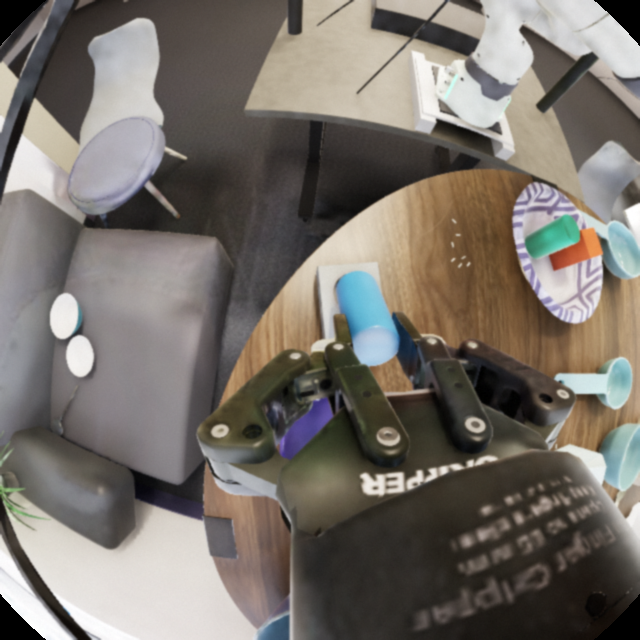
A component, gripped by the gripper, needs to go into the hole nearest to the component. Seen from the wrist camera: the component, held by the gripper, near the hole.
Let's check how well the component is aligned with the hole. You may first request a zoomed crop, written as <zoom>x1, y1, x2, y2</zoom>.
<zoom>230, 130, 470, 370</zoom>
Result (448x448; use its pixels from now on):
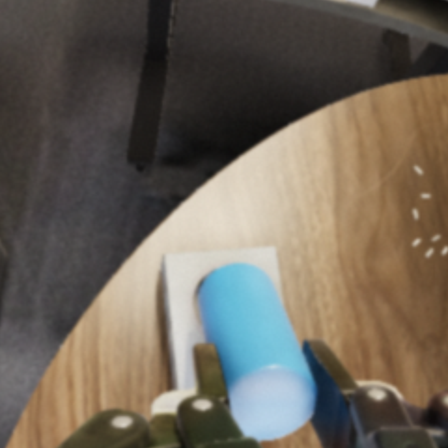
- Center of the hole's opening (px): [230, 303]
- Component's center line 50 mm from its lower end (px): [262, 384]
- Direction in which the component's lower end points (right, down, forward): [-0.06, -0.61, 0.79]
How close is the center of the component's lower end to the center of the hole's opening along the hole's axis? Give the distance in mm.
Unclear at this size: probably 11 to 34 mm. A closer look would settle it.
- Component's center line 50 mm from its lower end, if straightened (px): [268, 260]
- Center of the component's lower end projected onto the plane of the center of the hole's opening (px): [229, 304]
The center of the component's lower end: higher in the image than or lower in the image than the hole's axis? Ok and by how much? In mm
Lower, 0.4 mm
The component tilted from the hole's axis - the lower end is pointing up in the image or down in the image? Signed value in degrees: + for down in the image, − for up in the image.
-43
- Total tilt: 43 degrees
